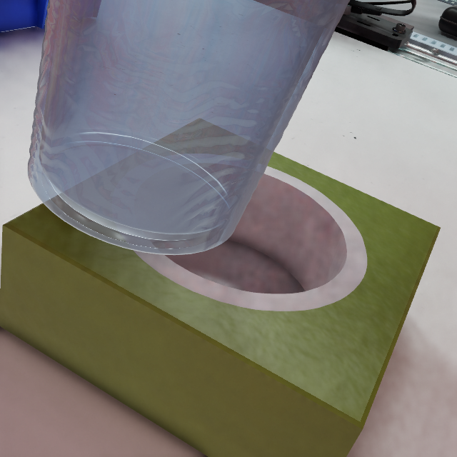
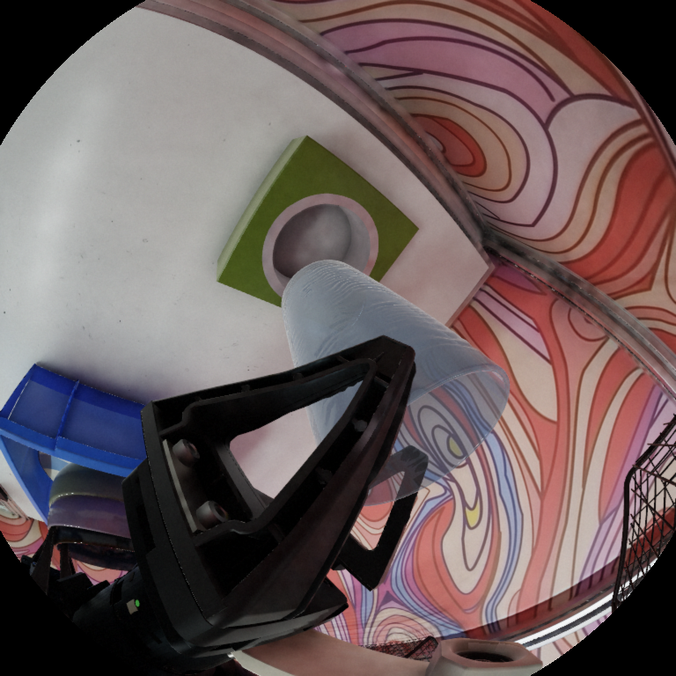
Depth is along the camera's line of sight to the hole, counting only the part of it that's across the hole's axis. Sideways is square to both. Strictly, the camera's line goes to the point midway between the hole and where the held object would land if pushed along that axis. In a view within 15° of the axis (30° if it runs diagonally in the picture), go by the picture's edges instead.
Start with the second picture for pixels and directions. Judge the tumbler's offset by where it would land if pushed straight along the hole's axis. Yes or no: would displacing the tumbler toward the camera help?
Yes
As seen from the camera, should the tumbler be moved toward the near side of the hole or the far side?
near
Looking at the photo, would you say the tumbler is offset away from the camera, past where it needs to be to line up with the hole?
Yes
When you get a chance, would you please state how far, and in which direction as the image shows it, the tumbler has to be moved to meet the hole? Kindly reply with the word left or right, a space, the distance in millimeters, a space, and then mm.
right 21.3 mm
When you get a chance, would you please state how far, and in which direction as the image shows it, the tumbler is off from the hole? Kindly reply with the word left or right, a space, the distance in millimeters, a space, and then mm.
left 21.3 mm
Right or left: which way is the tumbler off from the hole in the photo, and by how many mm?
Left, 21.3 mm
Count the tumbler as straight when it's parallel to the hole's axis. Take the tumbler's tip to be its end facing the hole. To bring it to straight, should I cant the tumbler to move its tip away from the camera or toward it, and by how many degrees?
Tip toward the camera, 7°
